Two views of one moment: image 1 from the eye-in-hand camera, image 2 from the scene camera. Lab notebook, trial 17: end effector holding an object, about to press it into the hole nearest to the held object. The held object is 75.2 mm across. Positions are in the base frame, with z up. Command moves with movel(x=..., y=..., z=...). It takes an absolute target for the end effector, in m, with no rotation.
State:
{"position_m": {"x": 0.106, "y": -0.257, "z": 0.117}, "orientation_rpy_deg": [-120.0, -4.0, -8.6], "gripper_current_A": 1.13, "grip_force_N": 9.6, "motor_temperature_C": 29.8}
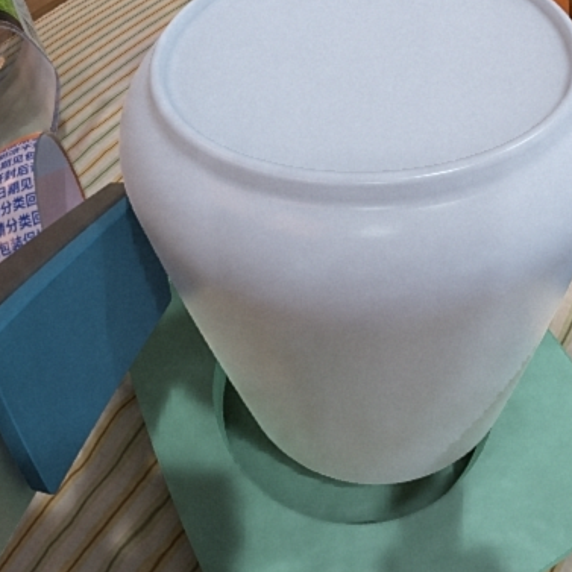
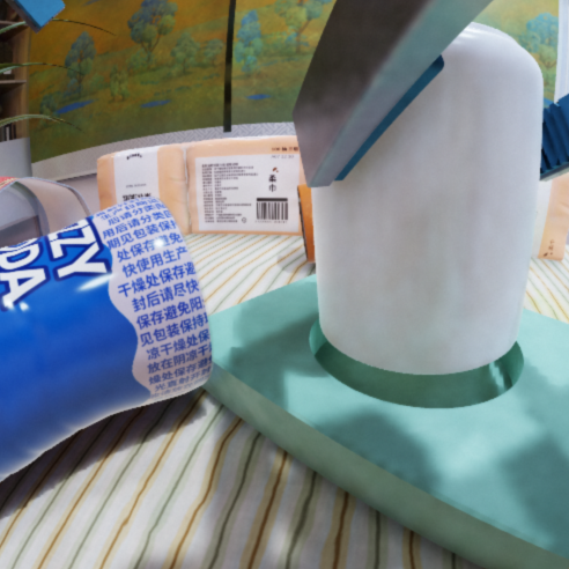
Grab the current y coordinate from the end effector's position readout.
-0.257 m
